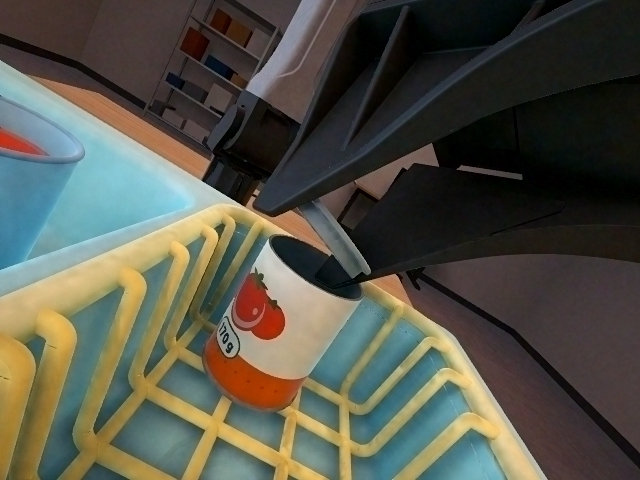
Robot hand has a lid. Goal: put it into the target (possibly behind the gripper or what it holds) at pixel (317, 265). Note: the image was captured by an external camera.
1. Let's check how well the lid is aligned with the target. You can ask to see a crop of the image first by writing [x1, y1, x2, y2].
[210, 140, 410, 340]
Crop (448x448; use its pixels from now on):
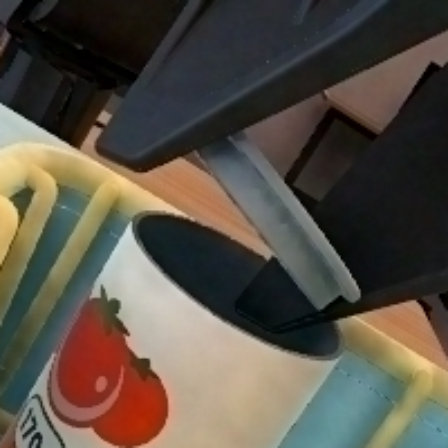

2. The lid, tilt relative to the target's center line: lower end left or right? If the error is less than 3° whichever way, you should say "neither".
Left

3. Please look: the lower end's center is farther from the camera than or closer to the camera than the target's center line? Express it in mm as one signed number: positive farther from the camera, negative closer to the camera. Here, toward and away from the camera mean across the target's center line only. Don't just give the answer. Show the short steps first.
Lower end at [243, 214], target at [239, 281]
Gap along the axis ≈ 11.7 mm
Pushed straight in, it lands at [208, 270]
Its miss has a component of 7.1 px closer to the camera
Scale that way ≈ 1.68 px/mm
Offset = 7.1 / 1.68 = 4.2 mm
Answer: -4.2

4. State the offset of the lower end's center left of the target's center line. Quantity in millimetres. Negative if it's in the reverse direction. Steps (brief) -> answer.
Lower end at [243, 214], target at [239, 281]
Gap along the axis ≈ 11.7 mm
Pushed straight in, it lands at [208, 270]
Its miss has a component of 32.5 px left
Scale that way ≈ 5.67 px/mm
Offset = 32.5 / 5.67 = 5.7 mm
Answer: 5.7

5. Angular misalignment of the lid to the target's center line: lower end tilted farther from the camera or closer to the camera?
Closer

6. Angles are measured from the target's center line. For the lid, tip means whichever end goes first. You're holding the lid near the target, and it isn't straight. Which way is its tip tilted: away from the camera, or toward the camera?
toward
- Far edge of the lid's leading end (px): [239, 210]
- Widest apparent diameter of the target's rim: 236 px
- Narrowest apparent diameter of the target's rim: 69 px
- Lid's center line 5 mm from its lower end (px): [266, 196]
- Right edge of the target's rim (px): [339, 345]
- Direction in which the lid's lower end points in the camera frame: [-0.79, 0.61, 0.00]
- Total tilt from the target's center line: 24°
